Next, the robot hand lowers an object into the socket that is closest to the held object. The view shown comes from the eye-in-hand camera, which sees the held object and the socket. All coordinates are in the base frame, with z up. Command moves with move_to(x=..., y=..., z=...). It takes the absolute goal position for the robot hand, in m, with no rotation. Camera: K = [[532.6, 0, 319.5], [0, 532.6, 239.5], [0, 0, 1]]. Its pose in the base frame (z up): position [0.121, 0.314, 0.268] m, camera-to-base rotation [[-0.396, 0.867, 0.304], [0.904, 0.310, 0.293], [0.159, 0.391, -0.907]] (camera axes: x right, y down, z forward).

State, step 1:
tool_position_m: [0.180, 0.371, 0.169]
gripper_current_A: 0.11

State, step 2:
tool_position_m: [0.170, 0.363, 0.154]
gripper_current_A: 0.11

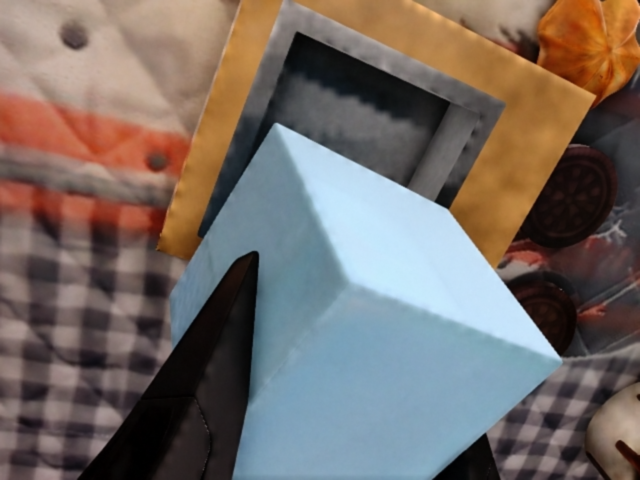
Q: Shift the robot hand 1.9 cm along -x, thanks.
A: move_to(x=0.151, y=0.363, z=0.154)
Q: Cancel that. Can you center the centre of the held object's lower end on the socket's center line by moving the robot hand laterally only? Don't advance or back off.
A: move_to(x=0.146, y=0.369, z=0.154)
